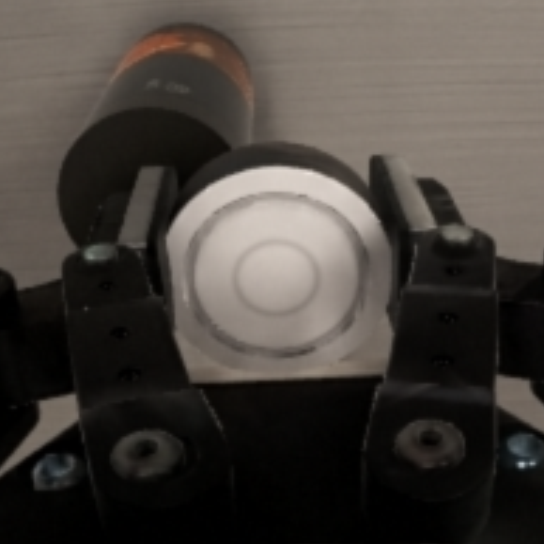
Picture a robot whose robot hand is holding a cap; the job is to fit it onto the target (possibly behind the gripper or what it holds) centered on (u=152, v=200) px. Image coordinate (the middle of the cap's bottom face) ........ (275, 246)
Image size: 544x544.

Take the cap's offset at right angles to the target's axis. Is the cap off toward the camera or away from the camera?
toward the camera

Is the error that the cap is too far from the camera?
No

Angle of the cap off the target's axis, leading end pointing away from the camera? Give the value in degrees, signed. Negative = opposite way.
0
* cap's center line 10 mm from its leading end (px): (276, 271)
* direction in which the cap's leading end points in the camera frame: [0.02, -0.46, 0.89]
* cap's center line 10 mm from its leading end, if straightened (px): (276, 271)
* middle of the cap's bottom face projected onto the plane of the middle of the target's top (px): (274, 197)
